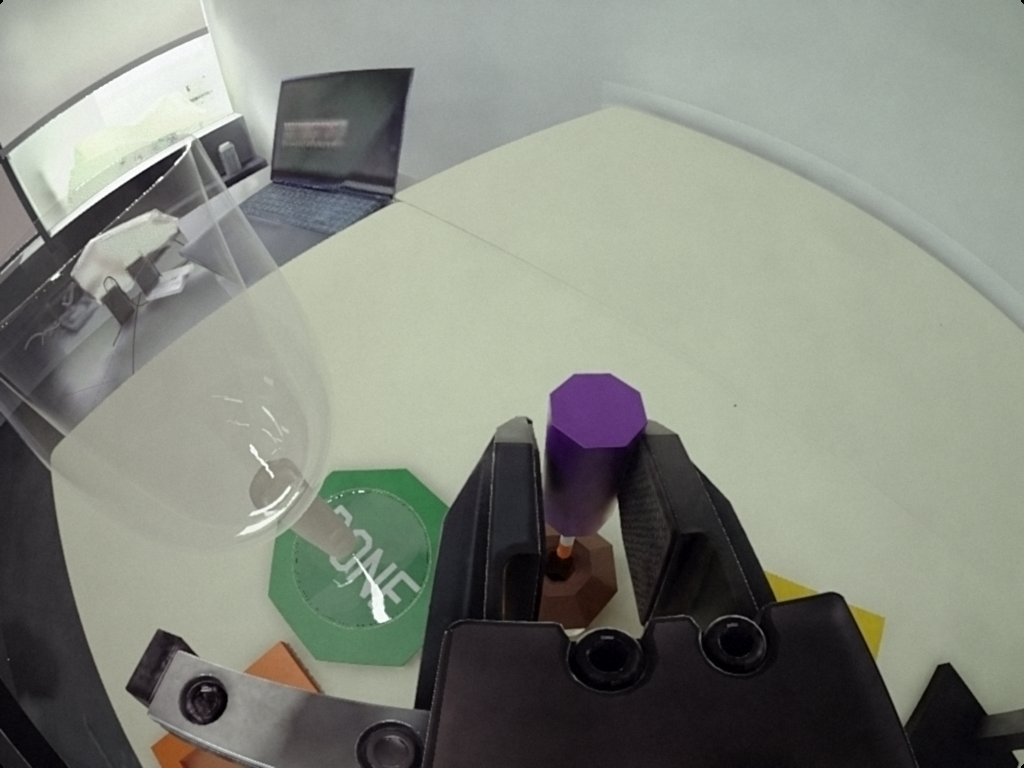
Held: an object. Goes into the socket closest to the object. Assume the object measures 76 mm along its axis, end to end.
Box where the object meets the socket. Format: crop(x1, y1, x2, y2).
crop(530, 500, 630, 600)
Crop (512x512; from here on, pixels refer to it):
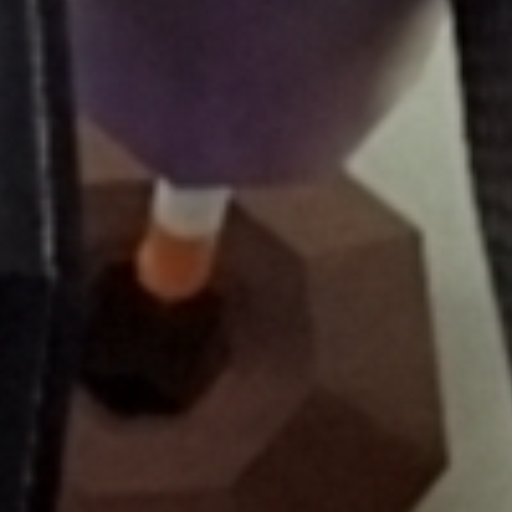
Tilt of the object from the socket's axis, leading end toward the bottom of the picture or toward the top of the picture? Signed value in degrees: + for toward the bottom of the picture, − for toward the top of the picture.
5.5
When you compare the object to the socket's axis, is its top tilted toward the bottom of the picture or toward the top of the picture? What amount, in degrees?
up, 5.5°
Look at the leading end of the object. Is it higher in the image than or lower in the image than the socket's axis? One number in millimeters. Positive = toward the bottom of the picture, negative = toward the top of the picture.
-2
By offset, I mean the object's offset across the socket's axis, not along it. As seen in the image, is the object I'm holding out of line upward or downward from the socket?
upward
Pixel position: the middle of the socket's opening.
[149, 332]
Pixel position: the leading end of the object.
[171, 275]
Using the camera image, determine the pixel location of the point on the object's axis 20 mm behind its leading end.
[203, 153]
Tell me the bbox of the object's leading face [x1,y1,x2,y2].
[138, 245, 204, 305]
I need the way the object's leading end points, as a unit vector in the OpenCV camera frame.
[0.01, 0.68, 0.74]
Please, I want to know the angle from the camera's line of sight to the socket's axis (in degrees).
14.1°
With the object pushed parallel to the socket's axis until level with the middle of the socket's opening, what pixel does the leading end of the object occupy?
[162, 303]
